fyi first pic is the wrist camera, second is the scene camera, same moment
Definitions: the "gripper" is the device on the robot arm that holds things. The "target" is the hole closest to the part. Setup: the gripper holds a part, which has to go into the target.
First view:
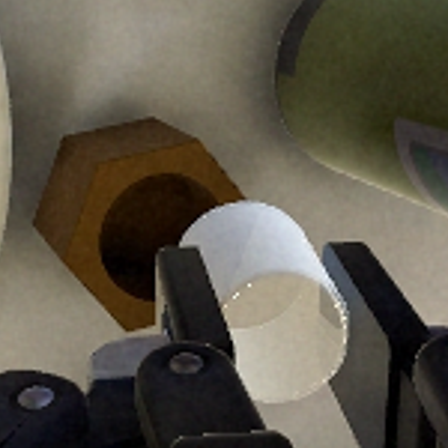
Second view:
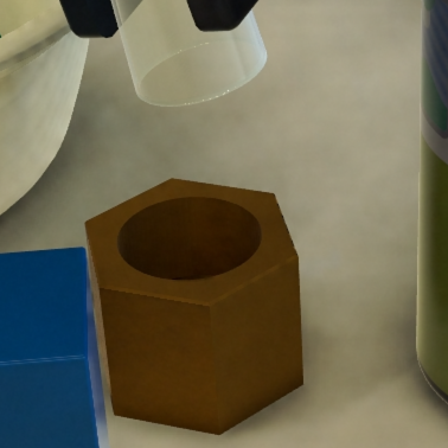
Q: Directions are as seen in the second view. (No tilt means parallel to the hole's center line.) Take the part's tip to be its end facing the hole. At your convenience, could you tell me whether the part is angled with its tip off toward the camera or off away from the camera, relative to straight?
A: Toward
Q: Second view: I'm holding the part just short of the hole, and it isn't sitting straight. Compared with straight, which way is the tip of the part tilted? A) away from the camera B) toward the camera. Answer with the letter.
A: B
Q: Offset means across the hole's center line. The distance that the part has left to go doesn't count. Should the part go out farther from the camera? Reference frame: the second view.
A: No
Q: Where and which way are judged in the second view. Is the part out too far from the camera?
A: Yes
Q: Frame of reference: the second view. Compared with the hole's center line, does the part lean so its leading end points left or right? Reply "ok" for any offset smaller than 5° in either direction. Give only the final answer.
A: Right
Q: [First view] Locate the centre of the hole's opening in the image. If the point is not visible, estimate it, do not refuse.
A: (163, 238)
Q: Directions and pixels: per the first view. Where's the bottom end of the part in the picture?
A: (242, 268)
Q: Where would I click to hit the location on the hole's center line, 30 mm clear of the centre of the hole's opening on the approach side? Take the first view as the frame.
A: (216, 281)
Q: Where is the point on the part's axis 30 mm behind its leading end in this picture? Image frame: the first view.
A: (278, 334)
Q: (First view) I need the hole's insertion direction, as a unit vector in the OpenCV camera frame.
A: [-0.25, -0.23, 0.94]
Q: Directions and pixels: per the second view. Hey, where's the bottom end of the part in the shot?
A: (201, 72)
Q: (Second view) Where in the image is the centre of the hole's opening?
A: (189, 237)
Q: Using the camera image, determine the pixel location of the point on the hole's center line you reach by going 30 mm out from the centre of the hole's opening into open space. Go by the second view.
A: (178, 100)
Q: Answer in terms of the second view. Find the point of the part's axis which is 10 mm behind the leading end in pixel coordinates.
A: (186, 23)
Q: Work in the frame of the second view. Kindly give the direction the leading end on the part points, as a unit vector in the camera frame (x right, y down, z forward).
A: [0.25, 0.82, 0.51]
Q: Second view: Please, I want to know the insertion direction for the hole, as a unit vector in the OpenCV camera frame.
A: [0.04, 0.81, 0.59]
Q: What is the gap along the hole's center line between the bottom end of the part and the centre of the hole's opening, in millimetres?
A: 34.6 mm
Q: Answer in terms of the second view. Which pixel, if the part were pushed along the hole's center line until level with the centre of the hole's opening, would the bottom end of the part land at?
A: (212, 231)
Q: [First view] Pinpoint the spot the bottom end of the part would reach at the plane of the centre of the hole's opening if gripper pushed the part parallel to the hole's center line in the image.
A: (177, 220)
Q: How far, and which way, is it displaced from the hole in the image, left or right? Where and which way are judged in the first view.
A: 3.0 mm right
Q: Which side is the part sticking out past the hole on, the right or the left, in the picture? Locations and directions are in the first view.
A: right
